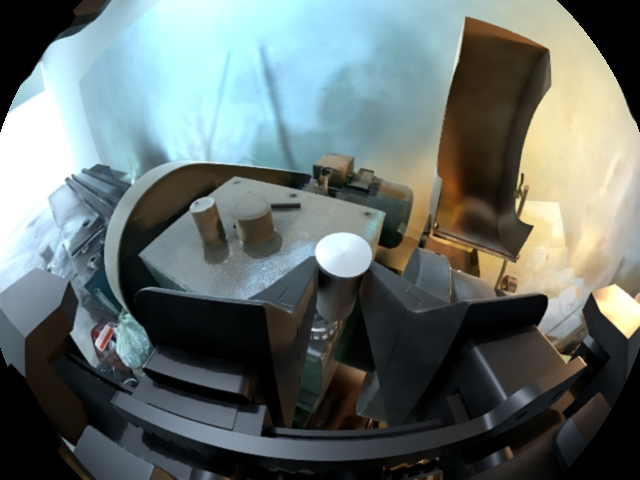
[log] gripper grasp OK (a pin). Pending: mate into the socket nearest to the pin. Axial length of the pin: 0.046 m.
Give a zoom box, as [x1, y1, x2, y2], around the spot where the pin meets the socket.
[270, 210, 410, 350]
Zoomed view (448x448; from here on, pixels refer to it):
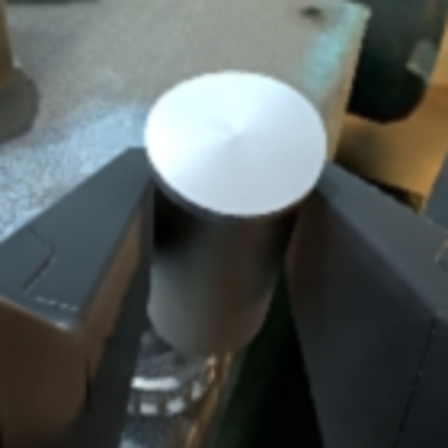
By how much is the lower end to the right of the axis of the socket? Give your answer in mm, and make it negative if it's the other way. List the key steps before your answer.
Lower end at [206, 304], socket at [151, 330]
Gap along the axis ≈ 12.2 mm
Pushed straight in, it lands at [202, 338]
Its miss has a component of 51.3 px to the right
Scale that way ≈ 5.51 px/mm
Offset = 51.3 / 5.51 = 9.3 mm
Final answer: 9.3
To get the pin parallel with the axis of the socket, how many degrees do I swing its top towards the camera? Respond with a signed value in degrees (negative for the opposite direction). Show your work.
If it were straight, the pin would be seen about 31° from end-on
It's seen about 26° from end-on
Its top leans 31 - 26 = 5° nearer to the camera, so its lower end points further from the camera
Final answer: -5
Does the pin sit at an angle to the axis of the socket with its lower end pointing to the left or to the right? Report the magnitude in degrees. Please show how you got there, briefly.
Lower end at [206, 304]
30 mm back along its center line: [224, 208]
If it were straight, that would be at [218, 191]
The difference has a component of 5.7 px to the right
At about 7.36 px/mm, that's 5.7 / 7.36 = 0.8 mm
Its top leans asin(0.8 / 30) = 2° that way, so its lower end points to the left
Final answer: Left, 2°
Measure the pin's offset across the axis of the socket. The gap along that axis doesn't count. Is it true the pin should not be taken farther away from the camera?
No
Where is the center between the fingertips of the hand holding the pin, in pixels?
[210, 184]
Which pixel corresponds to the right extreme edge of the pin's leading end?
[264, 307]
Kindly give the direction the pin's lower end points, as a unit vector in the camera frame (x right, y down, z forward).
[-0.03, 0.66, 0.75]
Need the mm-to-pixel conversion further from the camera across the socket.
4.7
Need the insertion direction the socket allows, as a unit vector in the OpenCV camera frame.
[-0.01, 0.73, 0.68]
